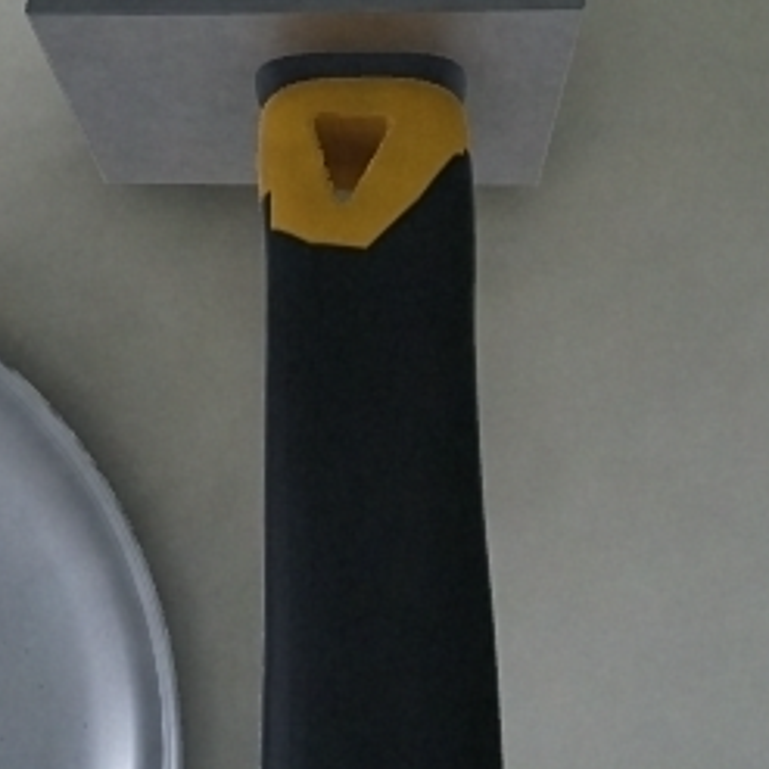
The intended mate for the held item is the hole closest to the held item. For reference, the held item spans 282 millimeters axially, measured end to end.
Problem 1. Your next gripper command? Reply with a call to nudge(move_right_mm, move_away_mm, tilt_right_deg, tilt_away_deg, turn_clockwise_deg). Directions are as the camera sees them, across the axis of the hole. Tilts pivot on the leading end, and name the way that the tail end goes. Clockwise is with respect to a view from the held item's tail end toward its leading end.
nudge(-0.2, 0.2, -1, 5, 0)
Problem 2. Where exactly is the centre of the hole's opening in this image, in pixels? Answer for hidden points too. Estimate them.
(360, 92)
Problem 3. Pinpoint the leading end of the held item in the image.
(361, 103)
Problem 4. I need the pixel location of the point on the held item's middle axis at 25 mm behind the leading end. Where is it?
(362, 230)
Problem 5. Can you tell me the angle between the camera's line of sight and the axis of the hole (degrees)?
58
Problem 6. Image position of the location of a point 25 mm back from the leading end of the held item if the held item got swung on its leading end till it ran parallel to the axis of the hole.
(360, 236)
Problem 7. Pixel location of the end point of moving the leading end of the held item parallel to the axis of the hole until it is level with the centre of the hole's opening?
(361, 92)
